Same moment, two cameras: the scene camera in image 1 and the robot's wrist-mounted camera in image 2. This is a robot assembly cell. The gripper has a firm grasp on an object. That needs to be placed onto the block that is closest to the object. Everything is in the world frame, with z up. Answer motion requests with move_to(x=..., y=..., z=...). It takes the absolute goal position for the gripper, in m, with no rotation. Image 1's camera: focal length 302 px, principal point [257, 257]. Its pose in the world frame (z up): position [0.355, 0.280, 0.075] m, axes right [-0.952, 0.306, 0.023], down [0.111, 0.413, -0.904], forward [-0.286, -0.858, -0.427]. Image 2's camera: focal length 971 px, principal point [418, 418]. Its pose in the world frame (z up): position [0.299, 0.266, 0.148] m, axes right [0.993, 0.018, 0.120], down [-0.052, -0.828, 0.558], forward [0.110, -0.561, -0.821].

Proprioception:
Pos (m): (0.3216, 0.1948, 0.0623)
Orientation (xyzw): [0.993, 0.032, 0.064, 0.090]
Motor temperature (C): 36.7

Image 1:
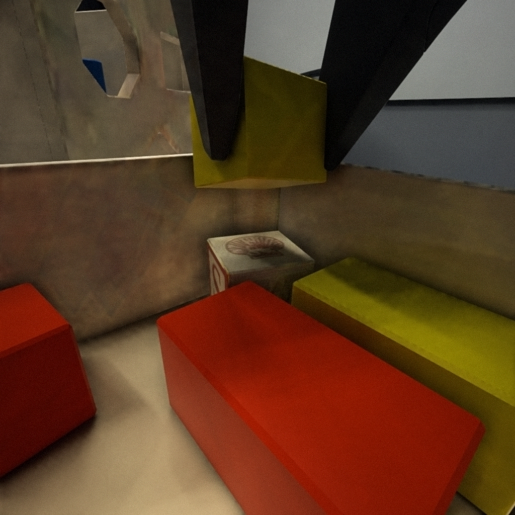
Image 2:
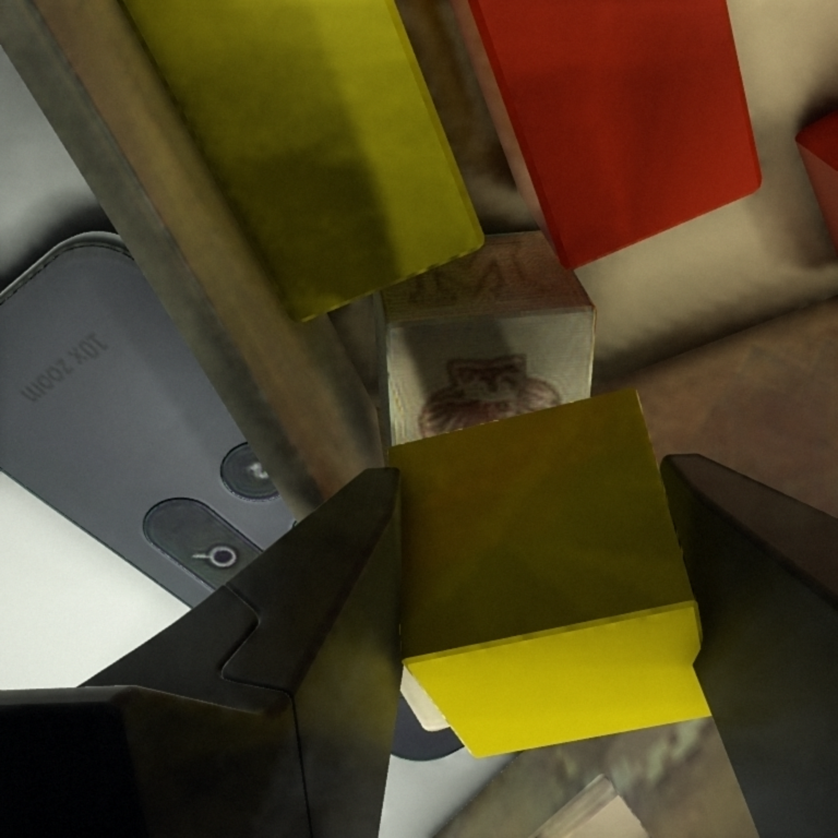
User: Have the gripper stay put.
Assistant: move_to(x=0.3216, y=0.1948, z=0.0623)
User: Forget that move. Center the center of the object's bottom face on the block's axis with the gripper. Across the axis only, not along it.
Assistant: move_to(x=0.3206, y=0.1921, z=0.0623)
